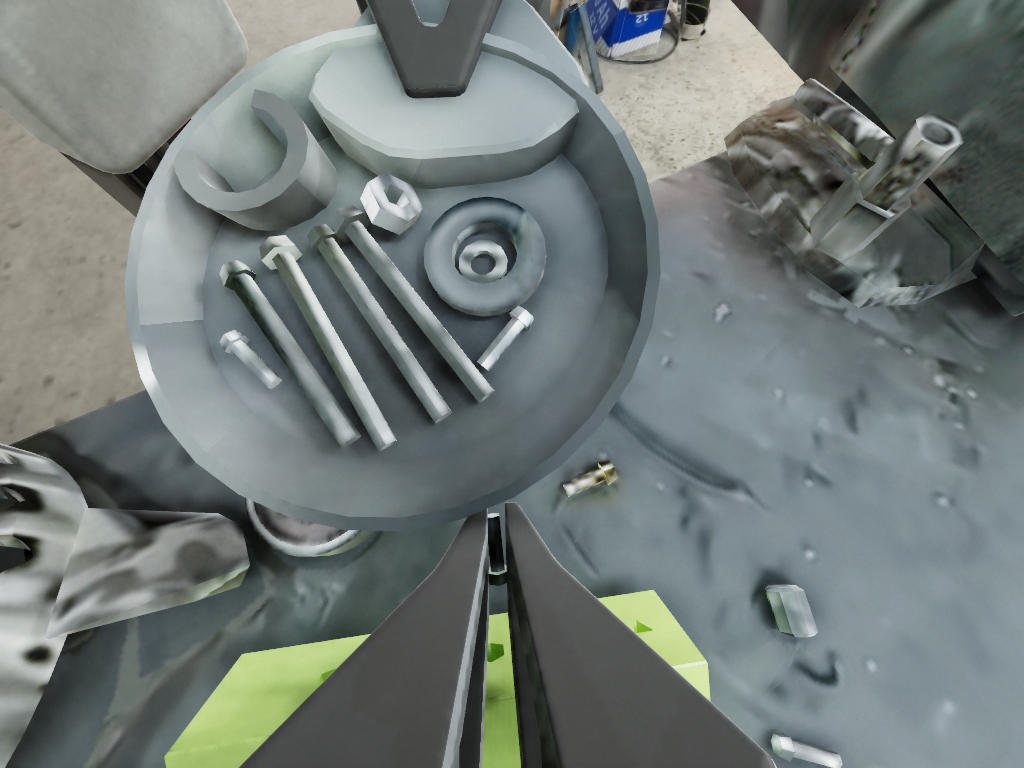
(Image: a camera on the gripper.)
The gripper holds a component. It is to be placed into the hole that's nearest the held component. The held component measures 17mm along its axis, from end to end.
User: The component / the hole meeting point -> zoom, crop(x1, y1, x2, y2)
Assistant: crop(360, 460, 600, 700)
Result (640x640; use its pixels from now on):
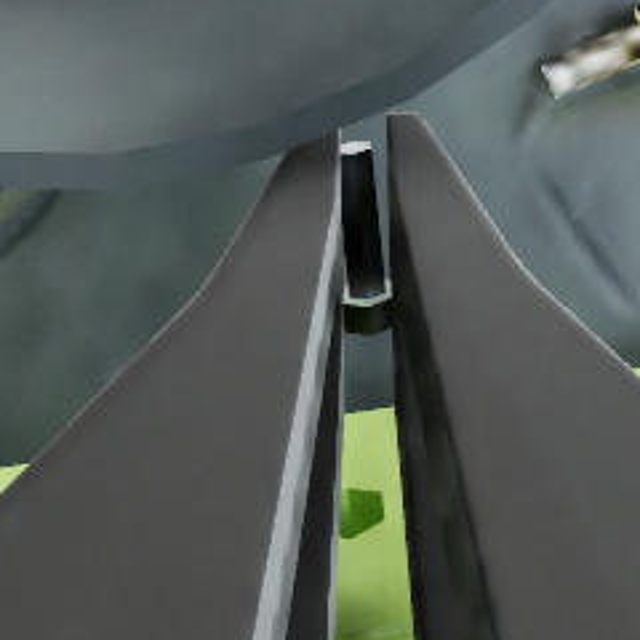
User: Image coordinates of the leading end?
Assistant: (370, 322)
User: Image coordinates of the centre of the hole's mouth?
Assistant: (349, 512)
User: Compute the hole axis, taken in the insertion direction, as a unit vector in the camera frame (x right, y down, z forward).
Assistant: [0.11, 0.99, 0.09]
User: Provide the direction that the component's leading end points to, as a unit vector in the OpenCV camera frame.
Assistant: [0.10, 0.99, 0.00]
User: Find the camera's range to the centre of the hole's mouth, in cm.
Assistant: 13.1 cm
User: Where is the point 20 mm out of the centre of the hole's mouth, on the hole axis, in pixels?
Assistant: (325, 315)
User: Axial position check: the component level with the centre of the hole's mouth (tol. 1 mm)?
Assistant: No
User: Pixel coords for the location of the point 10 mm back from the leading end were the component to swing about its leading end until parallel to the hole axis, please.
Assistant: (358, 221)
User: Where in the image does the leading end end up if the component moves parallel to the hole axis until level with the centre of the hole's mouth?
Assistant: (392, 514)
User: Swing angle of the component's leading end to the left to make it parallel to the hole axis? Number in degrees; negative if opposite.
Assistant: -1
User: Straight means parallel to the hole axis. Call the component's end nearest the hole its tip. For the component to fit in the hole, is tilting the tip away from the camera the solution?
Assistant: Yes
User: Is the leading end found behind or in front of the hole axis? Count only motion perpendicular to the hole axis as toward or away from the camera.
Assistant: In front
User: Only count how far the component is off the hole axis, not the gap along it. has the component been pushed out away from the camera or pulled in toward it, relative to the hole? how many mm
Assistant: pulled in toward the camera, 1 mm
